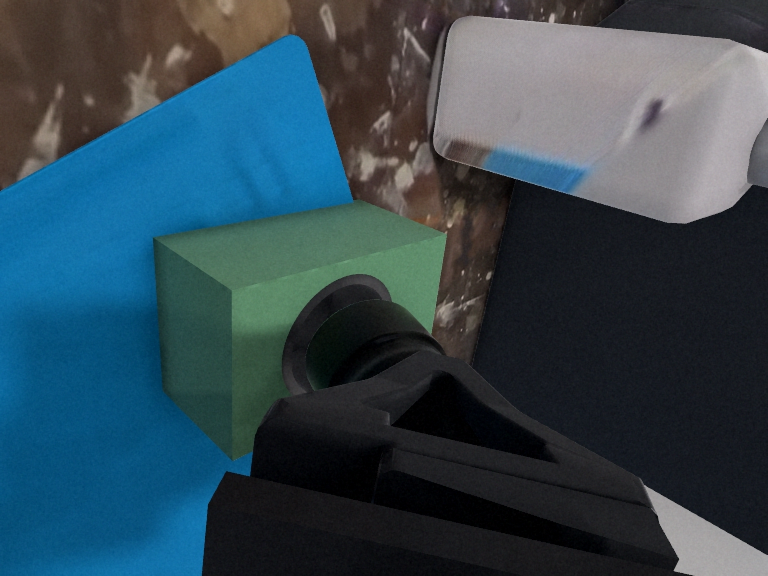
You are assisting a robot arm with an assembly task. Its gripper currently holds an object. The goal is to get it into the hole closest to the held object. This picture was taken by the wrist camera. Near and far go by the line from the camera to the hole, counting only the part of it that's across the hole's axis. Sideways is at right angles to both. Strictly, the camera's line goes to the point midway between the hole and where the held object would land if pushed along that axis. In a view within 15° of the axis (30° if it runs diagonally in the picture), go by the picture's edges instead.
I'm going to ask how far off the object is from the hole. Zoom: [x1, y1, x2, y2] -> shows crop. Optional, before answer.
[260, 160, 560, 460]
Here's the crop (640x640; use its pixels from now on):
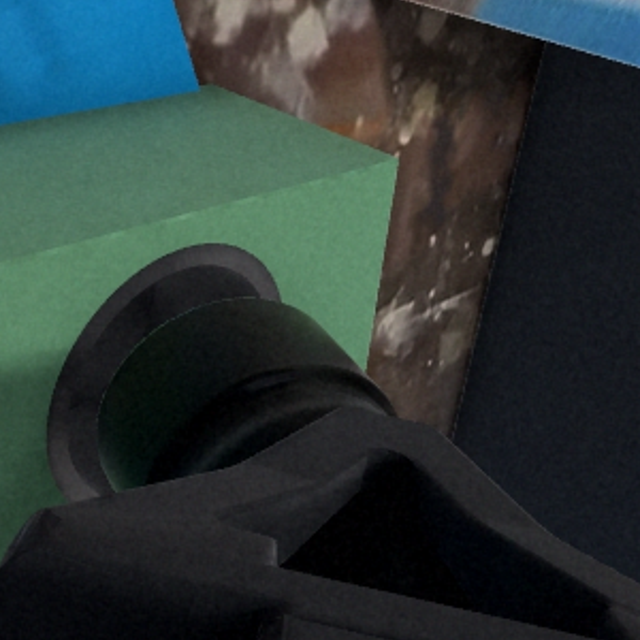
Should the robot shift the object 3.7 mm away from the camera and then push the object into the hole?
No. Swing the object's rear end 14° up in the image and 15° away from the camera, pivoting on its leading end. Then make that move, and guide it straight in.
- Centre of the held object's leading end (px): (221, 408)
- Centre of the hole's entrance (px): (174, 384)
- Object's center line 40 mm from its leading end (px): (326, 556)
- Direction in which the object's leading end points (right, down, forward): [-0.40, -0.44, 0.80]
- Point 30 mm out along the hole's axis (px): (295, 461)
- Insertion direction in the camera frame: [-0.70, -0.36, 0.61]
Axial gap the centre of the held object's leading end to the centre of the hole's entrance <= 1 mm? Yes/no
No
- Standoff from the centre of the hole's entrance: 14.2 mm
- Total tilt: 21°
